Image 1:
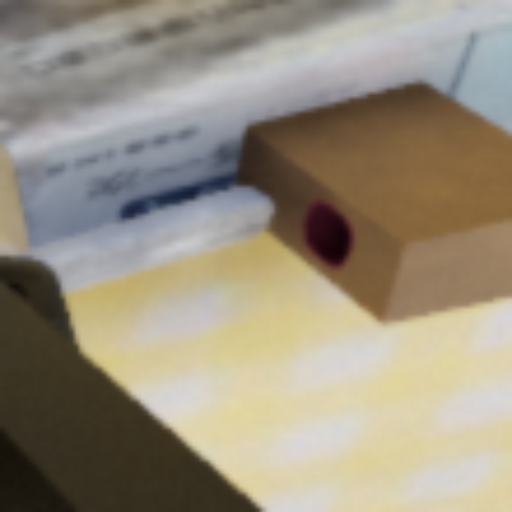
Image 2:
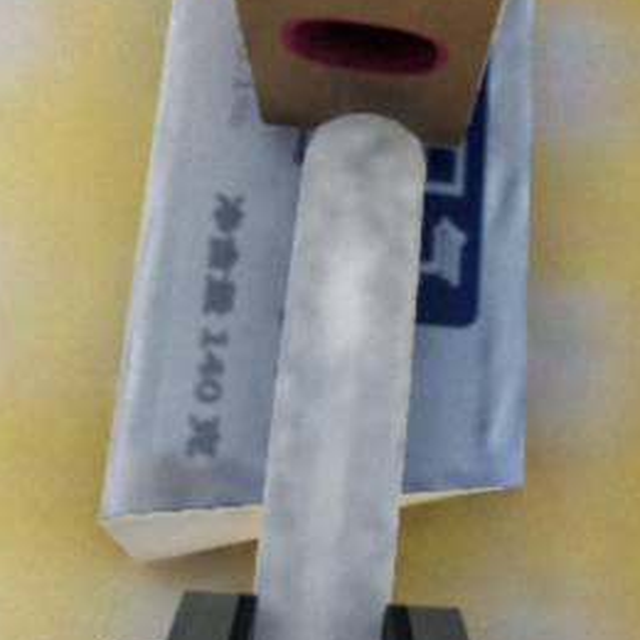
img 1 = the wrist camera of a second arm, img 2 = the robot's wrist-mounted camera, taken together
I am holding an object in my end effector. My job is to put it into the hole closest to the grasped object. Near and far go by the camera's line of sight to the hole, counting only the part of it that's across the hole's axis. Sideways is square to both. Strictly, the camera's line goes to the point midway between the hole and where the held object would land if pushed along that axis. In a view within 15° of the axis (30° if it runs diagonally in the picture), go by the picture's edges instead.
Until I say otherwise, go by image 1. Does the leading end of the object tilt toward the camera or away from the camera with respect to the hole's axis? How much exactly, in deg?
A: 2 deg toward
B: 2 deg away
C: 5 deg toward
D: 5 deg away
B

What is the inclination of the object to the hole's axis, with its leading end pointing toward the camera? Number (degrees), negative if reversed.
-2

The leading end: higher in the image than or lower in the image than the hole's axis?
Higher

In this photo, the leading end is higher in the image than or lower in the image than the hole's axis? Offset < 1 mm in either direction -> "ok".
Higher

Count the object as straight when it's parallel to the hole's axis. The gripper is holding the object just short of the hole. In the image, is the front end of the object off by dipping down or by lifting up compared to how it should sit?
up

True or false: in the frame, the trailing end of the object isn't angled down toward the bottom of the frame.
False

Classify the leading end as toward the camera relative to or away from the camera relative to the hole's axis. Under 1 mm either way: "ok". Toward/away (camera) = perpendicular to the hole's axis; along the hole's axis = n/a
Away

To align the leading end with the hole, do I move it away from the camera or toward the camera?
Toward

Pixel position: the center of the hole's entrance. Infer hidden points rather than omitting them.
[327, 234]

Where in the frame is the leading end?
[268, 205]

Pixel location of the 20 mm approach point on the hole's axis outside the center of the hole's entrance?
[228, 257]

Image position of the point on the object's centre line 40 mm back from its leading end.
[89, 255]

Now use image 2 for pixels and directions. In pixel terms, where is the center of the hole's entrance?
[364, 48]

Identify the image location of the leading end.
[371, 117]

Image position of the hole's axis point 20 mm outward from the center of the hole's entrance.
[343, 224]

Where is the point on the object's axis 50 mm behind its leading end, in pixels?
[315, 548]

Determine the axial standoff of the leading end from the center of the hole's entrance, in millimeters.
2.6 mm

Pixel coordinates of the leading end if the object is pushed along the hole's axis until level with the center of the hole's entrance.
[373, 97]

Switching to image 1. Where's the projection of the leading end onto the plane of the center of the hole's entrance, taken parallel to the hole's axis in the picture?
[280, 202]

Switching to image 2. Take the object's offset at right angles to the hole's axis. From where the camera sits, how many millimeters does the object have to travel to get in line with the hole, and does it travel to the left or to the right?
1.7 mm, to the left

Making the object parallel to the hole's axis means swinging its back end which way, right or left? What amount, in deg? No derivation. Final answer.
Right, 1 deg
